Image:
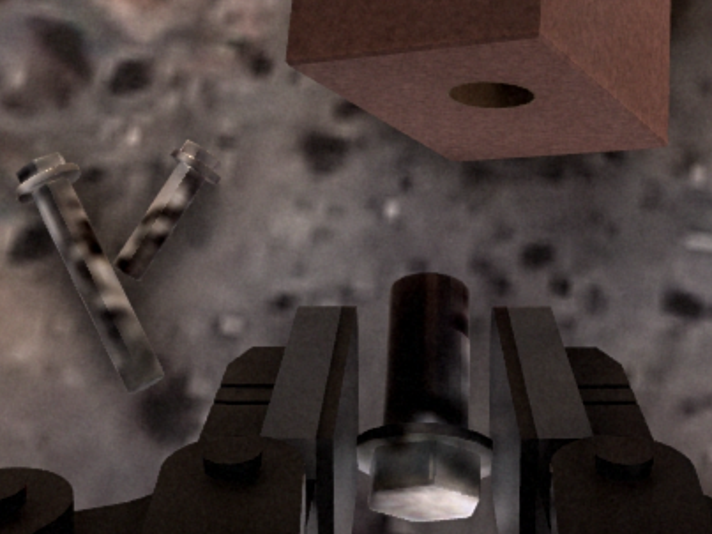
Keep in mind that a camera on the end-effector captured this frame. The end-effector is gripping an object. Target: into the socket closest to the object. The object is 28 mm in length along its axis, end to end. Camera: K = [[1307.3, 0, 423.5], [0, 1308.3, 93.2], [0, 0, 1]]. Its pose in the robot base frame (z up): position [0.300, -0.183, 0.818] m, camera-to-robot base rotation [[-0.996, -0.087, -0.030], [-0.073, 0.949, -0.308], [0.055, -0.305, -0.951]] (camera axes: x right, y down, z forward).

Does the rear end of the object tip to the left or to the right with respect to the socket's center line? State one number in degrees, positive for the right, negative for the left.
1
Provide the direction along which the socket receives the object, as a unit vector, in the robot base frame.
[0.00, -1.00, 0.00]
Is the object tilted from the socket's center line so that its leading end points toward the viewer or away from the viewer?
Away
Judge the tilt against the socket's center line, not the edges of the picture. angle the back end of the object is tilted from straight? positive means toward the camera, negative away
+18°
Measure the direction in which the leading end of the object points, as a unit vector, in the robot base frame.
[0.00, -0.95, -0.31]
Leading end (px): (429, 289)
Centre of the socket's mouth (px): (491, 95)
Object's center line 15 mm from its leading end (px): (424, 400)
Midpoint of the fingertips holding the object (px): (425, 409)
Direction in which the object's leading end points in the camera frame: [0.05, -0.80, 0.59]
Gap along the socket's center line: 27.3 mm
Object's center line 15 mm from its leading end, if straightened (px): (421, 410)
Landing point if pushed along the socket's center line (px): (444, 87)
